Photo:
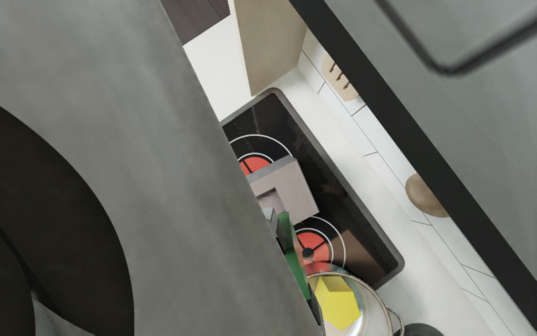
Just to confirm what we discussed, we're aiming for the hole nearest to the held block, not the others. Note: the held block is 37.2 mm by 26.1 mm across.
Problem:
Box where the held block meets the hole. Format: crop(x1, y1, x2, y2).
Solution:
crop(160, 130, 350, 320)
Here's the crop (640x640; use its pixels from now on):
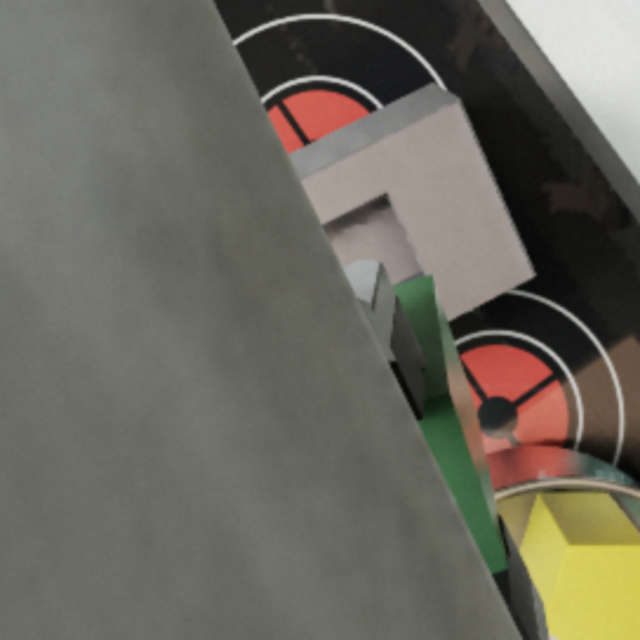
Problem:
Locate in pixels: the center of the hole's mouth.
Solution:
(341, 274)
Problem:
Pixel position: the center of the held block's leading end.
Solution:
(351, 373)
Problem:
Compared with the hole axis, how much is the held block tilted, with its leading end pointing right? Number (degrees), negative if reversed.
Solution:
11
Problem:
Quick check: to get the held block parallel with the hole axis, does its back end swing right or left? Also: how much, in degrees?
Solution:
Right, 11 deg
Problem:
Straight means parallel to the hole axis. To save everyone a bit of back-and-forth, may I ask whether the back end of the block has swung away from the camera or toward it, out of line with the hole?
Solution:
Toward
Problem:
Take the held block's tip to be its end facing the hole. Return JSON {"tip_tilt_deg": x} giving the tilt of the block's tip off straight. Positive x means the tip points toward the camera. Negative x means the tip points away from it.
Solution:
{"tip_tilt_deg": -5}
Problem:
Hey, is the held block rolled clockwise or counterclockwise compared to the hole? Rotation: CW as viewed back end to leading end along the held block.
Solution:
Clockwise
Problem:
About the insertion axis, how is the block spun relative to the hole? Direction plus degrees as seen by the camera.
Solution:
CW 7°
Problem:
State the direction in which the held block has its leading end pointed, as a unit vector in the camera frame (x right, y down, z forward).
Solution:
[0.03, -0.19, 0.98]
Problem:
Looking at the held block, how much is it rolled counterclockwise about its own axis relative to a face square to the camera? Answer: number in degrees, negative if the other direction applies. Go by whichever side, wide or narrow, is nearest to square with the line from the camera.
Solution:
23
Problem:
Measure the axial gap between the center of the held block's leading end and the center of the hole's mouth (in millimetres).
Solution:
68.4 mm
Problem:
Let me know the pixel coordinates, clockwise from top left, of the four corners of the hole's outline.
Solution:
(246, 262), (387, 191), (431, 284), (297, 354)
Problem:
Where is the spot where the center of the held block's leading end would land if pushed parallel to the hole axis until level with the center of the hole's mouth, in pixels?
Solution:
(310, 237)
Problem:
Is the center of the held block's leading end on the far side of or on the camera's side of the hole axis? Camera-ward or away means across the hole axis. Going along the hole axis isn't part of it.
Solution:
Camera's side
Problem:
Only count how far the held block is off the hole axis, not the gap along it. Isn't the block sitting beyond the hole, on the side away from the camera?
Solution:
No
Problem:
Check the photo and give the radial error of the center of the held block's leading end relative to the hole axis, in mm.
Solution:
13.3 mm
